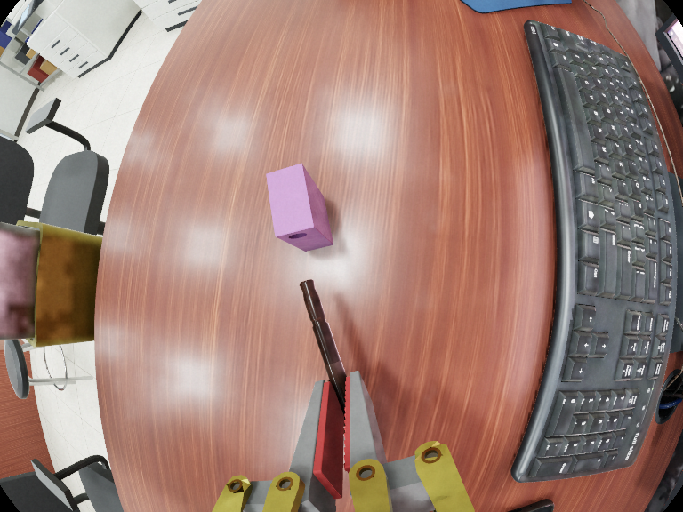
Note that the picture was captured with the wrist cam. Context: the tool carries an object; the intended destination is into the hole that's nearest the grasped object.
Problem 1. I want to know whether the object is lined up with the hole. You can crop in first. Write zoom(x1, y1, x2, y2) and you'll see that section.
zoom(240, 210, 370, 340)
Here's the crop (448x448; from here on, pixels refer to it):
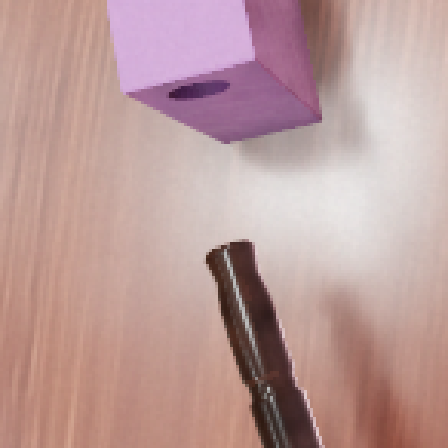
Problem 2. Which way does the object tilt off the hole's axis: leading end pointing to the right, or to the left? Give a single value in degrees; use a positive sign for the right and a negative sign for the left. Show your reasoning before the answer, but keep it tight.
Leading end at (228, 246)
20 mm back along its center line: (268, 373)
If it were straight, that would be at (254, 377)
The difference has a component of 14.2 px to the right
At about 6.69 px/mm, that's 14.2 / 6.69 = 2.1 mm
Its back end leans asin(2.1 / 20) = 6° that way, so its leading end points to the left
So: -6
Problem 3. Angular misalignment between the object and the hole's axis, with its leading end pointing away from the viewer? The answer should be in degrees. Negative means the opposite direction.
4
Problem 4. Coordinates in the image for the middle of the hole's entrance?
(199, 90)
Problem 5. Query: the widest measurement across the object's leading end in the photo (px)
54 px
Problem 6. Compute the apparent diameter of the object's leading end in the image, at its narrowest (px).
8 px
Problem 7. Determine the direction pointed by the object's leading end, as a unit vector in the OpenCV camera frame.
[-0.31, -0.93, 0.19]
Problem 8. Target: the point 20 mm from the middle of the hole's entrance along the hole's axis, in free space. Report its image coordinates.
(223, 216)
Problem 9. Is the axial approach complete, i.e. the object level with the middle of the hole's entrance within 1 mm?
No
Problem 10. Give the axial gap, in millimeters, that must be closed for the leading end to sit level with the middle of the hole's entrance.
24.7 mm
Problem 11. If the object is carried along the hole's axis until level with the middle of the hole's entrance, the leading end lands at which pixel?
(198, 90)
